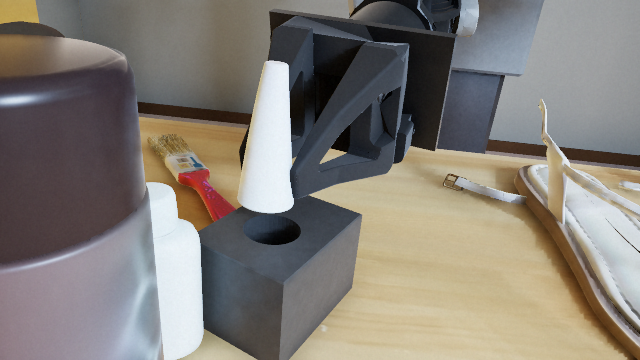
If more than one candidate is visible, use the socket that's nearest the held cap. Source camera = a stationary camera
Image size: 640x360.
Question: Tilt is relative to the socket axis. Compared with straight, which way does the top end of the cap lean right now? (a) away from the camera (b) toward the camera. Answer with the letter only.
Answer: a

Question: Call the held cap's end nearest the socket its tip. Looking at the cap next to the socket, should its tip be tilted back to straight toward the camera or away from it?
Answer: Its tip should be tilted back away from the camera.

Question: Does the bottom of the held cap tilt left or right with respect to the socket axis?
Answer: Left

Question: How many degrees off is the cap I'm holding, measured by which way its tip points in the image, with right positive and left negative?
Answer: -2°

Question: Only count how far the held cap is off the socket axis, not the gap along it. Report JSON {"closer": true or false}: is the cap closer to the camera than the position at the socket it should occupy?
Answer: {"closer": false}

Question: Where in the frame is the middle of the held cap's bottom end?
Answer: (265, 202)

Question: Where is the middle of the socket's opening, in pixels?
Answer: (271, 229)

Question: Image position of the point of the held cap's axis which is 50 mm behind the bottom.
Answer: (275, 80)

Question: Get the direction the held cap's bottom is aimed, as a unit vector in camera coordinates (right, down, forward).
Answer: [-0.12, 0.93, 0.36]

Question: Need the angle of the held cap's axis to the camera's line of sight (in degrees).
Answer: 65 degrees

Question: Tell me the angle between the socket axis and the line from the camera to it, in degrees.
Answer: 58 degrees

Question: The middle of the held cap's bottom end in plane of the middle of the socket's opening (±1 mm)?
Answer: No

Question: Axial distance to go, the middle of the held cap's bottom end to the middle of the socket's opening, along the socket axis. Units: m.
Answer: 0.0098 m

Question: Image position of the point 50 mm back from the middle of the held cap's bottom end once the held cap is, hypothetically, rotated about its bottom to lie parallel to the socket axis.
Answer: (269, 81)

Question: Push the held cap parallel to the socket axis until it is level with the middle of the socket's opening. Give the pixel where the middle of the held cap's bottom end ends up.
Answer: (264, 222)
